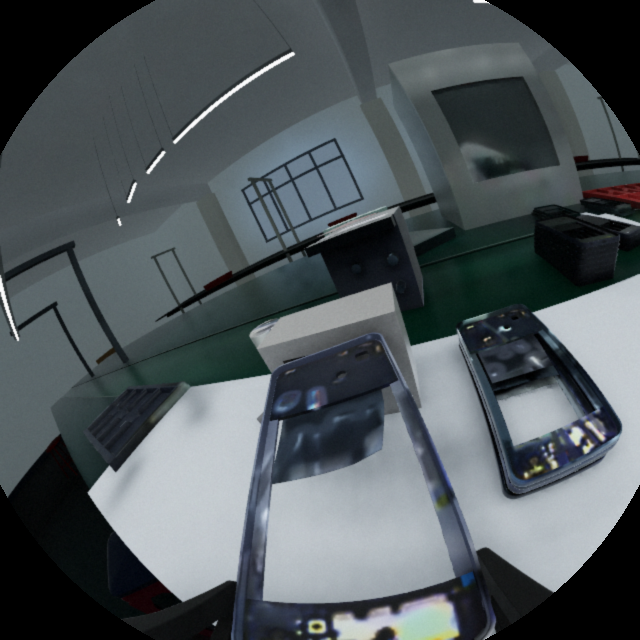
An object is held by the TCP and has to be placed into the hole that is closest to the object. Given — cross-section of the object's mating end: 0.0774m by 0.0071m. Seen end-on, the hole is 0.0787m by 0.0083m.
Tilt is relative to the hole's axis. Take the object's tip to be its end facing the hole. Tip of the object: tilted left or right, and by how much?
Left by 13.4°

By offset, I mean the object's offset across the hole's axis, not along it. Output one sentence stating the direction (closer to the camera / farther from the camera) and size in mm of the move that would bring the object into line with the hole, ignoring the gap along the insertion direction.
Move it 8.1 mm farther from the camera.

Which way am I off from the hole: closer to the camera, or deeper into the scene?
Closer to the camera.

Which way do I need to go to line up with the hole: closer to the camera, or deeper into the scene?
Deeper into the scene.

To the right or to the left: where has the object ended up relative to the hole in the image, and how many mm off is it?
To the left, 3.3 mm

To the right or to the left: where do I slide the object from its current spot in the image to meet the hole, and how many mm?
To the right, 3.3 mm

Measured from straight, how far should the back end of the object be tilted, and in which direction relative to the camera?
6.3°, away from the camera

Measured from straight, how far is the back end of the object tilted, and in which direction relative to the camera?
6.3°, toward the camera
